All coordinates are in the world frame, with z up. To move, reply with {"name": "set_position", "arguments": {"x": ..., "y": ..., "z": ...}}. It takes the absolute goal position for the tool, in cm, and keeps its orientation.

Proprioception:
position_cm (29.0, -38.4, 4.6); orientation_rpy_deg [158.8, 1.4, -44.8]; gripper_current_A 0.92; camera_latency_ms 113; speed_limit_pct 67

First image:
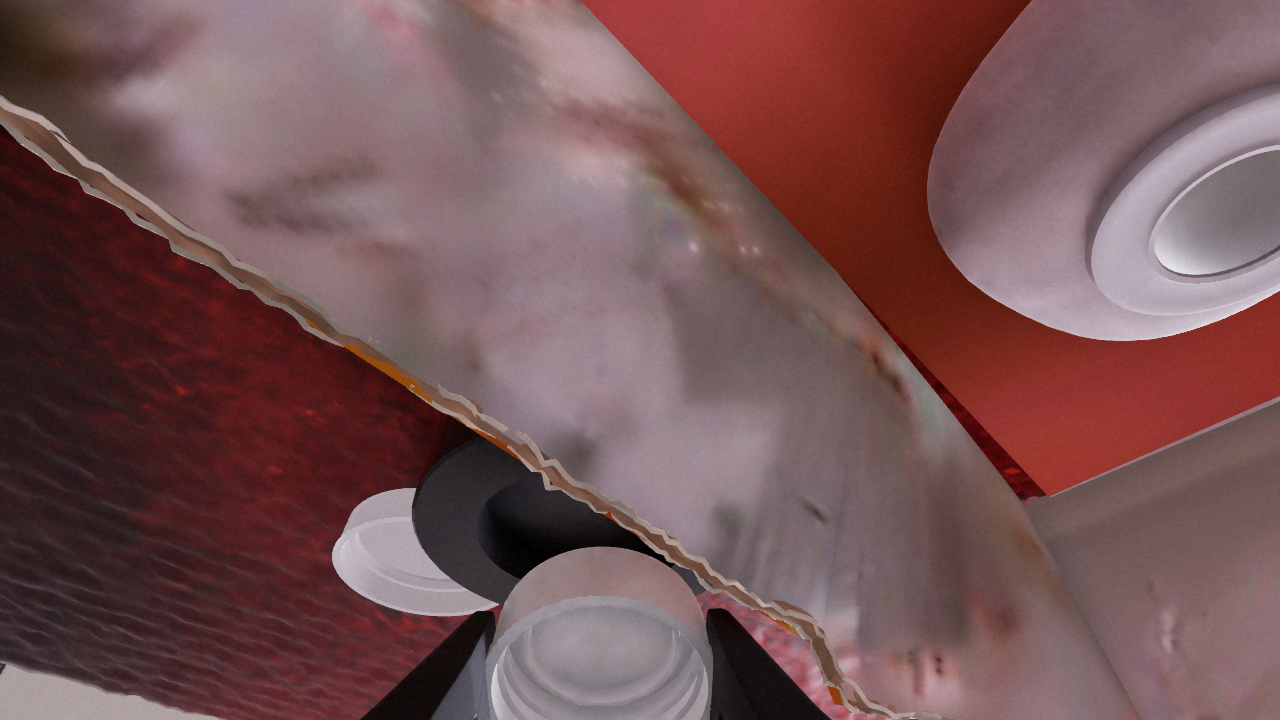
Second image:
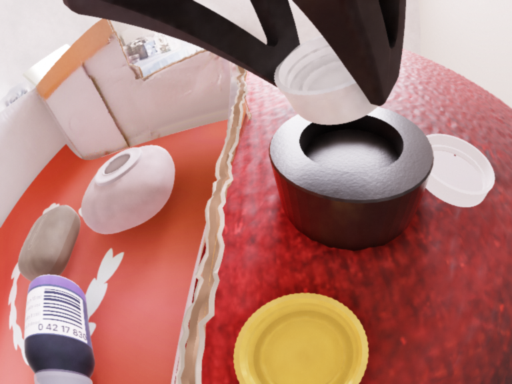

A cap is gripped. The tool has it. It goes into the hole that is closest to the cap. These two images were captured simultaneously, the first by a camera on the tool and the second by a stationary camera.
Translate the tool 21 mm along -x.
{"name": "set_position", "arguments": {"x": 26.9, "y": -38.4, "z": 4.6}}
